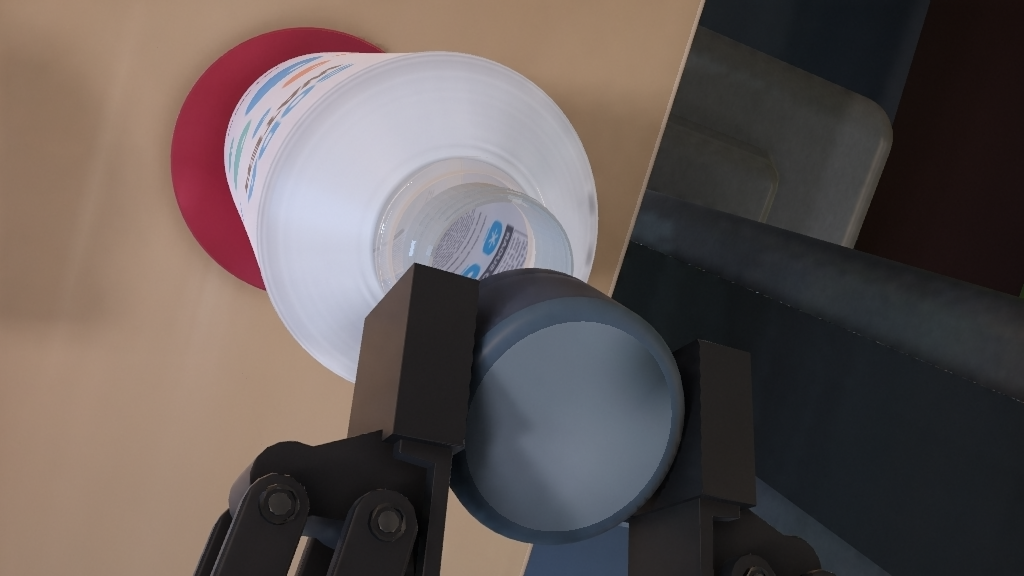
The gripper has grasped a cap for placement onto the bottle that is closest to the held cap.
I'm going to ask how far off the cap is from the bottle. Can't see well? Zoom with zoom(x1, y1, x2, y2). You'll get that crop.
zoom(290, 140, 710, 560)
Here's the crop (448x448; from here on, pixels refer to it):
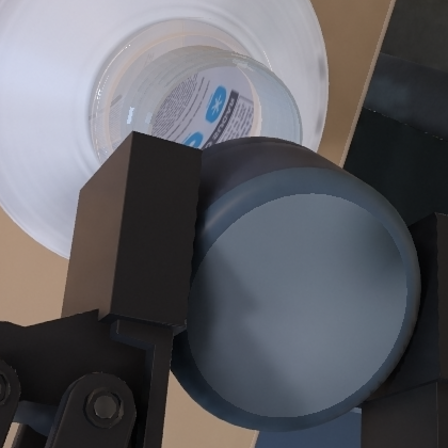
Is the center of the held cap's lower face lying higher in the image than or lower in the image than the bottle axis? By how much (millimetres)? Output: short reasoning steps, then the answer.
Leading end at (248, 258), bottle at (224, 142)
Gap along the axis ≈ 24.9 mm
Pushed straight on, it lands at (192, 204)
Its miss has a component of 59.5 px toward the bottom of the picture
Scale that way ≈ 6.67 px/mm
Offset = 59.5 / 6.67 = 8.9 mm
So: lower, 8.9 mm
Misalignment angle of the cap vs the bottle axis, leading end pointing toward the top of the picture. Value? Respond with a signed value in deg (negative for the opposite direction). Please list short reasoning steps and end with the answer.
Leading end at (248, 258)
10 mm back along its center line: (276, 284)
If it were straight, that would be at (277, 285)
The difference has a component of 1.2 px toward the top of the picture
At about 8.28 px/mm, that's 1.2 / 8.28 = 0.1 mm
Its back end leans asin(0.1 / 10) = 1° that way, so its leading end points toward the bottom of the picture
So: -1
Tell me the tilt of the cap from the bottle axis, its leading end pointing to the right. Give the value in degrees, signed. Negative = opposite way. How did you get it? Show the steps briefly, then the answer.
Leading end at (248, 258)
10 mm back along its center line: (276, 284)
If it were straight, that would be at (277, 285)
The difference has a component of 1.1 px to the left
At about 8.28 px/mm, that's 1.1 / 8.28 = 0.1 mm
Its back end leans asin(0.1 / 10) = 1° that way, so its leading end points to the right
So: 1
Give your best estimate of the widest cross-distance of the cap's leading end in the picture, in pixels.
250 px
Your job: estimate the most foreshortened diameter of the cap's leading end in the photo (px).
225 px
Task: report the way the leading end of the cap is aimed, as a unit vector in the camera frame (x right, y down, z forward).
[-0.30, -0.21, 0.93]
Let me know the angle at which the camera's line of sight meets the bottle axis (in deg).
22°
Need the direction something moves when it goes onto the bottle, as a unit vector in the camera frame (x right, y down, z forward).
[-0.32, -0.22, 0.92]
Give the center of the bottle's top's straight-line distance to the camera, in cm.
14.8 cm
